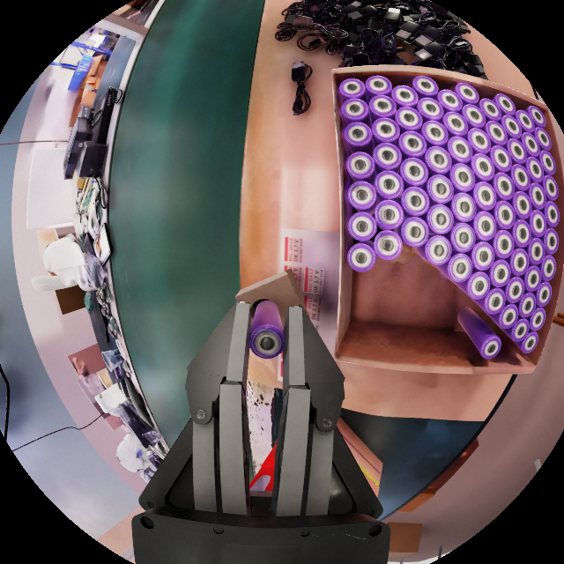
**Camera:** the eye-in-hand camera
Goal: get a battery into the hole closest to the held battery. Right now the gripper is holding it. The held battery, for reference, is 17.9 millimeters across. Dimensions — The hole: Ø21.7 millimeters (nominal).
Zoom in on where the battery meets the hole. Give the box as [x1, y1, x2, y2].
[220, 270, 320, 370]
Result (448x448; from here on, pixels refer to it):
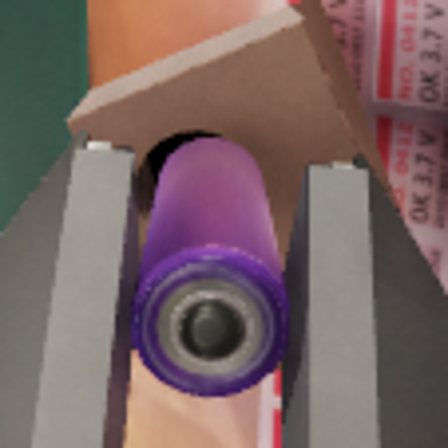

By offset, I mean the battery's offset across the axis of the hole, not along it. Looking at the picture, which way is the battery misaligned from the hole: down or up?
Up
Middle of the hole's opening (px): (195, 190)
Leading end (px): (210, 187)
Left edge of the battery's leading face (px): (158, 187)
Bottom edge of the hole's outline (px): (197, 248)
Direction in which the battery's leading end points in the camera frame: [-0.06, -0.11, 0.99]

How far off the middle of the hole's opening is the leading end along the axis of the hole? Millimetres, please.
Can't tell exactly when looking along the axis: probably 0 to 17 mm. A look from the side would help.
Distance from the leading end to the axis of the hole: 3 mm
